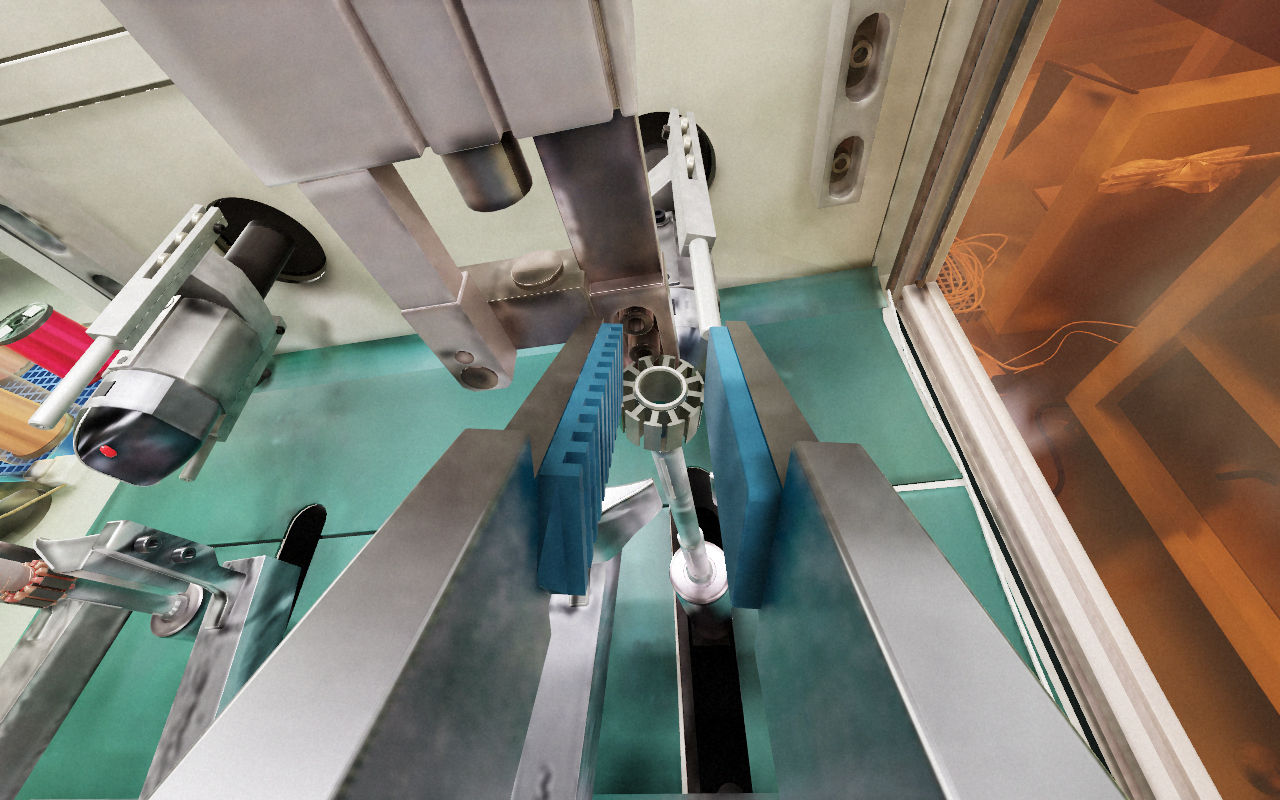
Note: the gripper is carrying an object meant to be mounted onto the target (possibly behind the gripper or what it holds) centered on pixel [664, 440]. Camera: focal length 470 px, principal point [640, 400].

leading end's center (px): [658, 417]
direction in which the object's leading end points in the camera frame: [0.00, 0.57, 0.82]
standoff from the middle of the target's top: 10.8 mm
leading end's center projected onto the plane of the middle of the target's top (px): [665, 441]
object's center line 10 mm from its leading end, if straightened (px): [651, 391]
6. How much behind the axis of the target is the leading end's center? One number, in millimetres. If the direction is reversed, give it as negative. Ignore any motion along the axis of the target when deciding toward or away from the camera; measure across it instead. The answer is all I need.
-0.4
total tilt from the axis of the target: 10°
